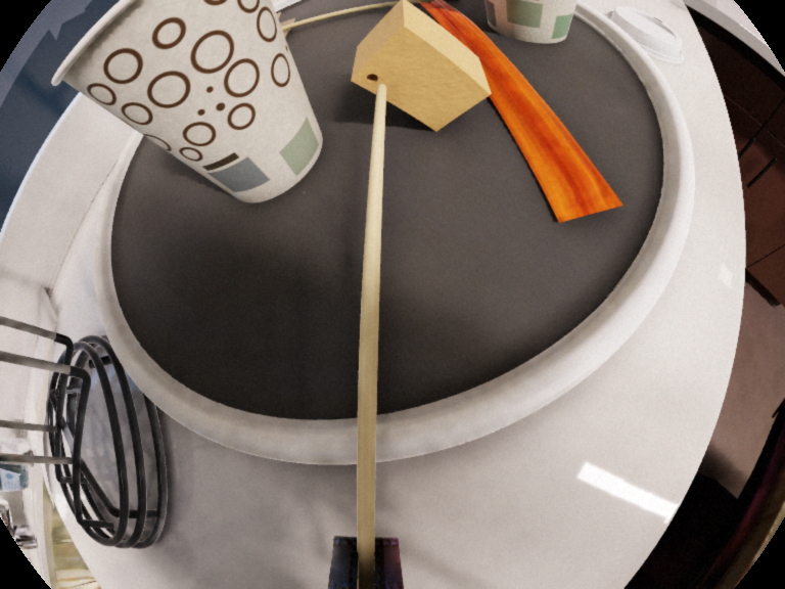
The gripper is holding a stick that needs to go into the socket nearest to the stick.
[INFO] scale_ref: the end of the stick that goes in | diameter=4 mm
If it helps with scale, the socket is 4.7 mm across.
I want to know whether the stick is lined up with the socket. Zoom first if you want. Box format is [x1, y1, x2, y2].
[330, 30, 440, 140]
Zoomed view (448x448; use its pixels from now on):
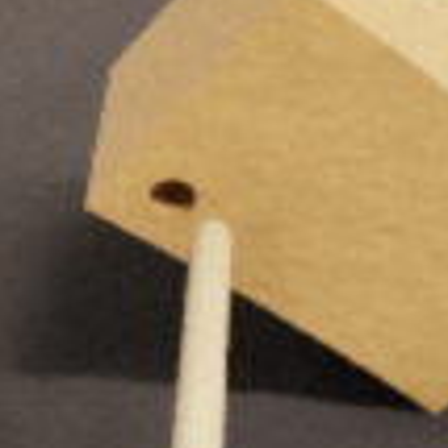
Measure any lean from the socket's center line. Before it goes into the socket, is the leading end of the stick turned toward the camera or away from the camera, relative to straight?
toward
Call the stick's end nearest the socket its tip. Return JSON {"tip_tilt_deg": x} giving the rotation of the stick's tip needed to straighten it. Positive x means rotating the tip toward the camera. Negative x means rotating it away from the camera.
{"tip_tilt_deg": -2}
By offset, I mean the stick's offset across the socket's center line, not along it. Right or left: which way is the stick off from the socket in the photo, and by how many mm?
Right, 4 mm
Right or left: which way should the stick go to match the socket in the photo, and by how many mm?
Left, 4 mm
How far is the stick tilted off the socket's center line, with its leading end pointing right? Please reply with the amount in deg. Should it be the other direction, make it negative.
1
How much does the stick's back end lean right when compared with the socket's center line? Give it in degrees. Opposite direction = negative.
-1
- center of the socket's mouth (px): (172, 198)
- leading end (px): (212, 227)
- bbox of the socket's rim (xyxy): [148, 179, 196, 216]
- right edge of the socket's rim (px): (196, 199)
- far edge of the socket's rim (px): (171, 216)
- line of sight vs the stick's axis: 37°
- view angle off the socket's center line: 34°
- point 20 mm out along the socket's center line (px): (161, 316)
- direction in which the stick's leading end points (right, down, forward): [0.02, -0.97, 0.25]
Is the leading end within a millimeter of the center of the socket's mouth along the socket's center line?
no
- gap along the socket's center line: 5 mm
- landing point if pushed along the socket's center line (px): (213, 198)
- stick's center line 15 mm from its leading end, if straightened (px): (207, 319)
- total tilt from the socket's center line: 2°
